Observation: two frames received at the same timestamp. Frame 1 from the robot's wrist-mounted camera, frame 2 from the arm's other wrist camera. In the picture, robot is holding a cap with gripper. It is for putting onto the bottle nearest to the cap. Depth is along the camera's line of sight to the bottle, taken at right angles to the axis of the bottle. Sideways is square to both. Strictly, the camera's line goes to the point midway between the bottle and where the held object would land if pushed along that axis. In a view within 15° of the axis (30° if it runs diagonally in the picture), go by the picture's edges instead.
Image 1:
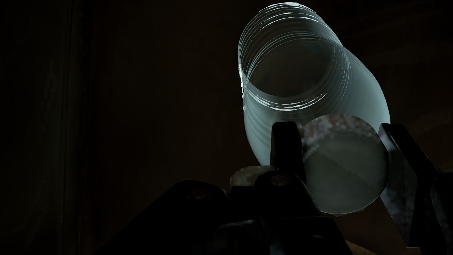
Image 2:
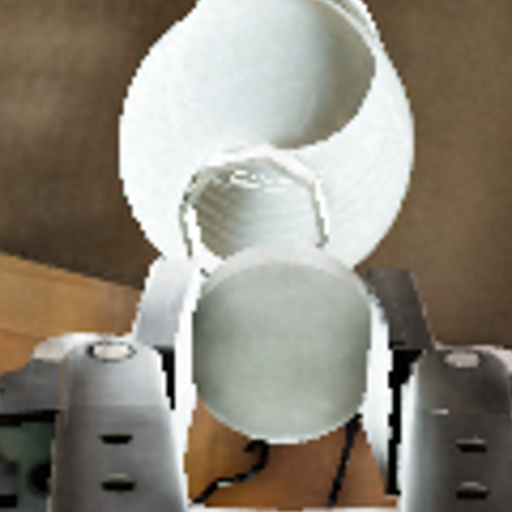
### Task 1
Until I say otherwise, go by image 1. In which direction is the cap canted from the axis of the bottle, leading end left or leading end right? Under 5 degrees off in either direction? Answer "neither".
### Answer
neither
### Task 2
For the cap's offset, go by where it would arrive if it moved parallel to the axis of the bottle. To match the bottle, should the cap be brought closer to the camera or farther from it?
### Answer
Farther
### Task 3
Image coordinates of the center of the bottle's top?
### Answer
(344, 185)
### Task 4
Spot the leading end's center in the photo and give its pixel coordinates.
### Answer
(334, 156)
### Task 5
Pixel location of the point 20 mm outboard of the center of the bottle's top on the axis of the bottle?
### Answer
(357, 217)
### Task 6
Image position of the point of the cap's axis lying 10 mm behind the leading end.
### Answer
(340, 171)
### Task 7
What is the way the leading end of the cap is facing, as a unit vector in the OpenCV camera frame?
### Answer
[0.02, -0.40, 0.91]
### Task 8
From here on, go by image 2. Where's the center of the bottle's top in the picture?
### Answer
(252, 228)
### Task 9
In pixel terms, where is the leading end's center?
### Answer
(283, 329)
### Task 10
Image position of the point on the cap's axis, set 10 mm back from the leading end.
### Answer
(283, 353)
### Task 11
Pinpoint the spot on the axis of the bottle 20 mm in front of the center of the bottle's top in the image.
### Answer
(247, 269)
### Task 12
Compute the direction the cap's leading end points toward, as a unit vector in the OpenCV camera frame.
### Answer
[-0.09, -0.07, 0.99]
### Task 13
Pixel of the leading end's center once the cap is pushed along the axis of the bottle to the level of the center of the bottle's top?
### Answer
(283, 313)
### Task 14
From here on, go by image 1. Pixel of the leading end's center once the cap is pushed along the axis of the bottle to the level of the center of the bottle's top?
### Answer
(330, 146)
